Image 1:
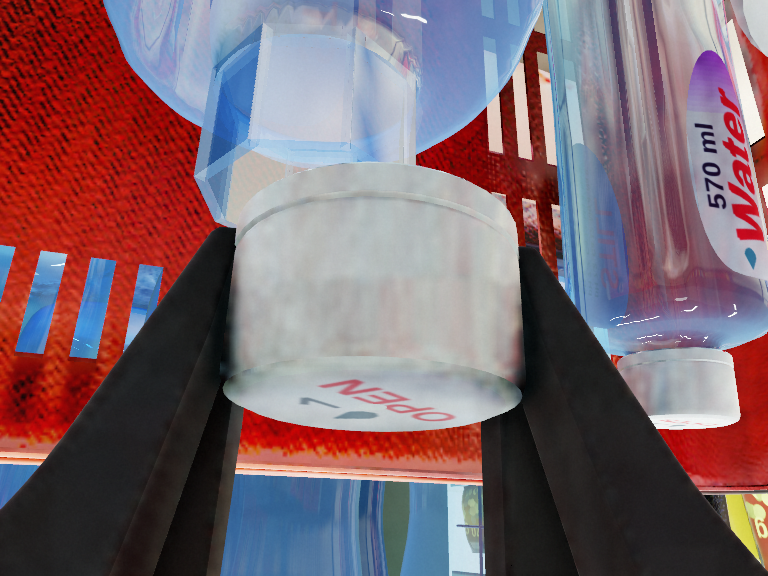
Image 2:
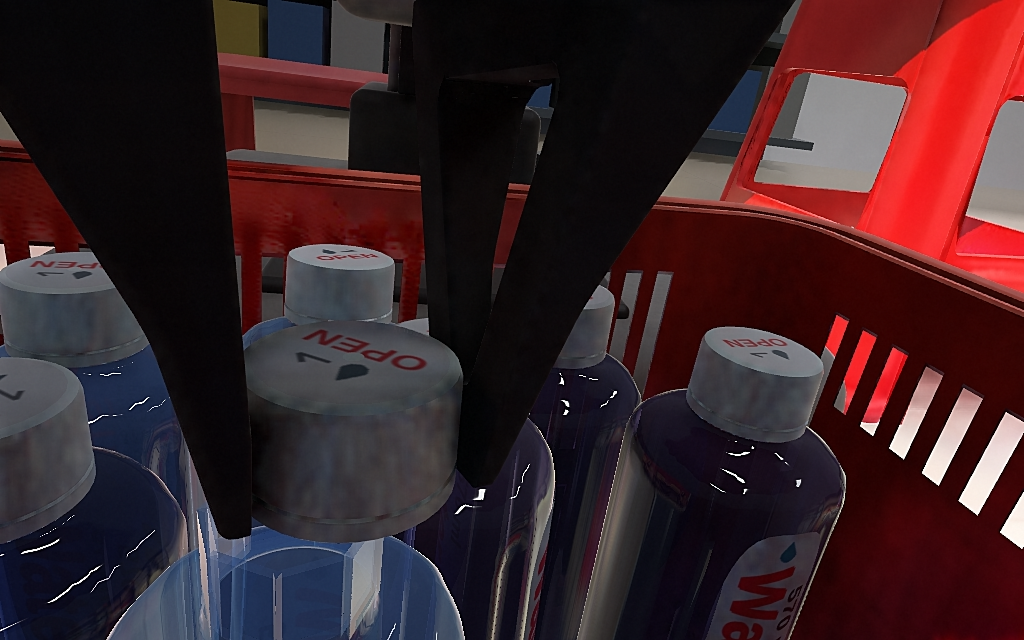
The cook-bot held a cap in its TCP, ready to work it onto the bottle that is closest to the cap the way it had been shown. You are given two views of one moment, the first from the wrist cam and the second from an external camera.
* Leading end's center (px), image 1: (377,241)
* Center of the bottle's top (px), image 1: (308,204)
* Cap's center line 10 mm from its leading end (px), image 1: (375,320)
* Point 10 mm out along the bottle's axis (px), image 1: (303,280)
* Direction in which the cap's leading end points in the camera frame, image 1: [0.02, -0.91, 0.41]
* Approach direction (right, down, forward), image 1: [0.02, -0.92, 0.39]
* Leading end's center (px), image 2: (349,473)
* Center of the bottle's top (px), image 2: (293,510)
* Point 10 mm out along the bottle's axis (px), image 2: (293,454)
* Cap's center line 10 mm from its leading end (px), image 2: (351,416)
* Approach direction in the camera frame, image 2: [-0.13, 0.92, 0.38]
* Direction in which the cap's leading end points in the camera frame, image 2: [-0.12, 0.93, 0.36]
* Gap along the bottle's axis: 5 mm
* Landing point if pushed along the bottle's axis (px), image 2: (348,498)
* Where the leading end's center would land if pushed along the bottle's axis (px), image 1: (378,206)
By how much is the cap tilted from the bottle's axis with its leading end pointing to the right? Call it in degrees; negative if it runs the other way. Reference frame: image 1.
0.2
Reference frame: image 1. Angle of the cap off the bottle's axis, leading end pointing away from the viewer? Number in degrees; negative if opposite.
1.3
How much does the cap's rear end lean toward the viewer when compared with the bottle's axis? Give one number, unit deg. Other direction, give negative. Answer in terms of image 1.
1.3
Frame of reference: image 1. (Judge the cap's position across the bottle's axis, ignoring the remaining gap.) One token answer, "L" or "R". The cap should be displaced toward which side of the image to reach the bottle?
L
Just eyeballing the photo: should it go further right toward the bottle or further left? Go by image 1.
It should go further left.
